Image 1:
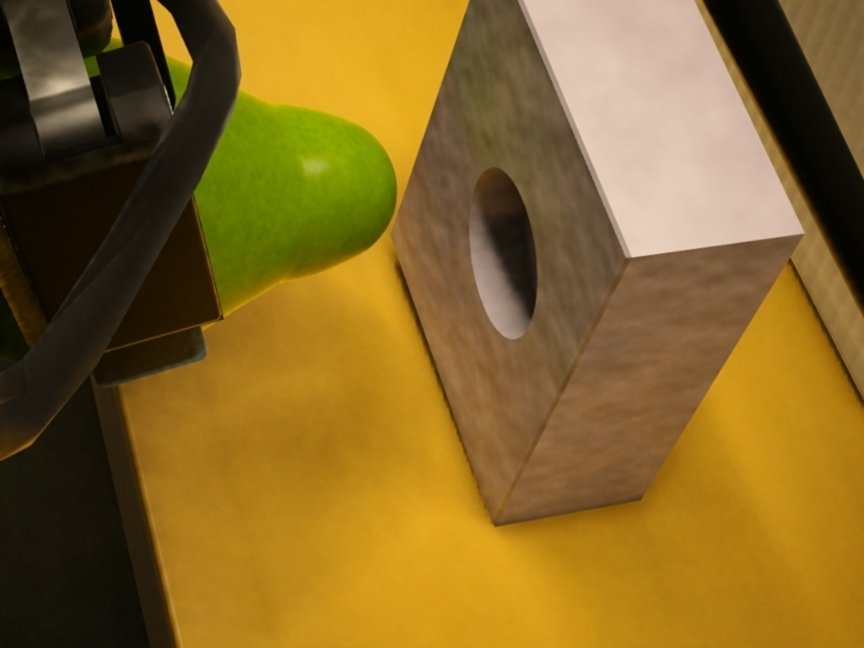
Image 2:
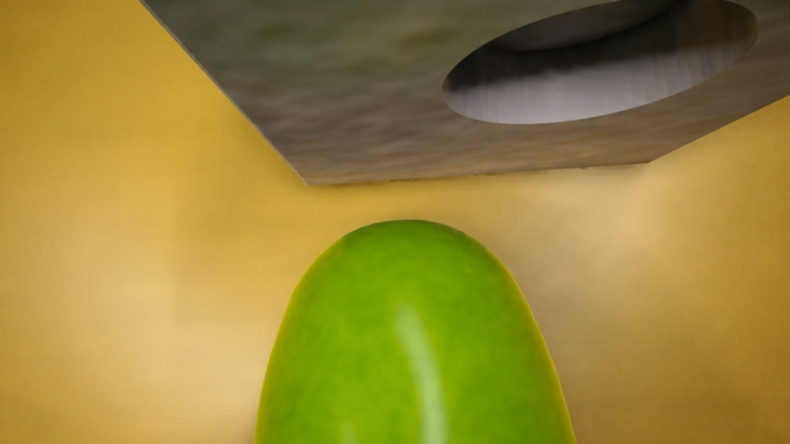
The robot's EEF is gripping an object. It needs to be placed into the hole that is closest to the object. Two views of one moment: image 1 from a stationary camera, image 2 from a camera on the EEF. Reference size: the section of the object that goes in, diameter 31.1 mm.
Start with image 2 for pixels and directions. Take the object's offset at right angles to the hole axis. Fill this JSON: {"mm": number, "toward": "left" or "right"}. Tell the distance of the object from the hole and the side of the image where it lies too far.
{"mm": 24.7, "toward": "left"}
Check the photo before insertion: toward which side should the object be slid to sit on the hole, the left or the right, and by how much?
The right, 24.7 mm
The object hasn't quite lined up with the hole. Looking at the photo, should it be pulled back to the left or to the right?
It should be pulled back to the right.
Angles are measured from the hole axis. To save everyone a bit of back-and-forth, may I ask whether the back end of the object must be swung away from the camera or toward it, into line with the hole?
Away
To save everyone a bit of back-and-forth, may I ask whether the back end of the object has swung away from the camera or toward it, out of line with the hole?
Toward
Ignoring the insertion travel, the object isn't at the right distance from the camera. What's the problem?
It's too far from the camera.
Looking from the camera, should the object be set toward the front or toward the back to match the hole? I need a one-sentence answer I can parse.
It should be set toward the front.
